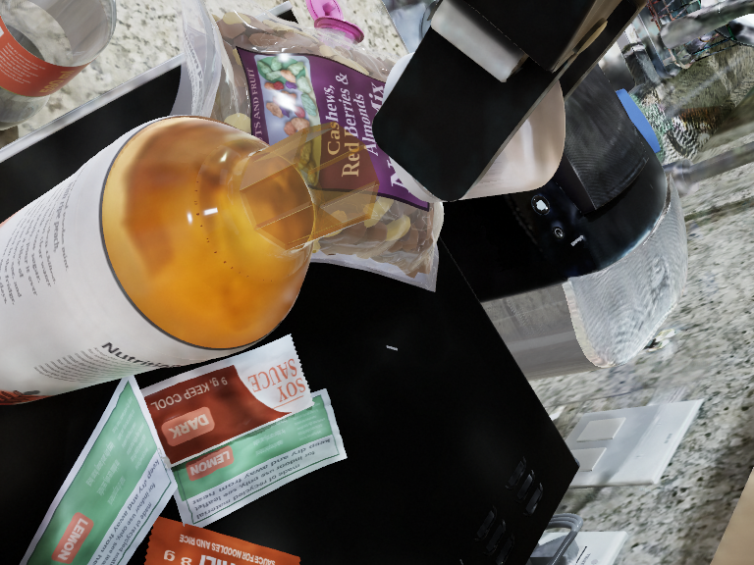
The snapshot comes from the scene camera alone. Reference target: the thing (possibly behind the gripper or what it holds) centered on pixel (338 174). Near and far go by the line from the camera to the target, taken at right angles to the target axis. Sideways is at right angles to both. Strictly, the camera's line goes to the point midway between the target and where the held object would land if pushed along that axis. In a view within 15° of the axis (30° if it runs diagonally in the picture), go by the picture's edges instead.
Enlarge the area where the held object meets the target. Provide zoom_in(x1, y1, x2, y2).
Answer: zoom_in(270, 0, 610, 340)
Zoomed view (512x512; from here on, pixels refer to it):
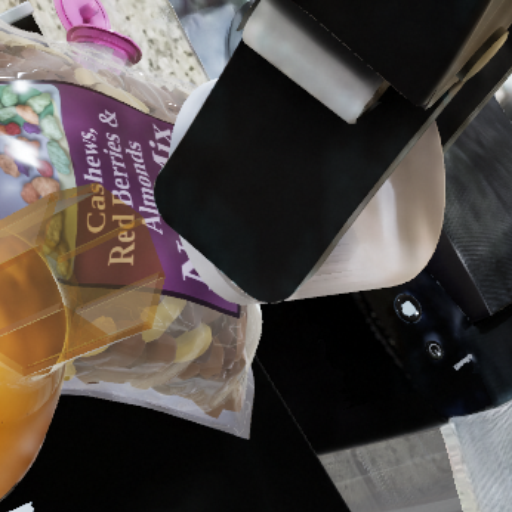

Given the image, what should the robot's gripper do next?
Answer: Swing the held object's rear end 12° toward the top of the picture and 3° toward the viewer, pivoting on its leading end. Move the held object 1 mm toward the bottom of the picture. Then slide it straight on.

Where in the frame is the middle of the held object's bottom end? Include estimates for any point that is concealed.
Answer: (236, 193)

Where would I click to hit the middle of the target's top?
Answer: (103, 261)

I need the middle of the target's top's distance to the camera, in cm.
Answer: 20.8 cm

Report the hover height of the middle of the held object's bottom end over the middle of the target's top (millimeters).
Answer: 29 mm

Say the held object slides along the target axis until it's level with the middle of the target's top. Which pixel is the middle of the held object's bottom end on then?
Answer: (99, 257)
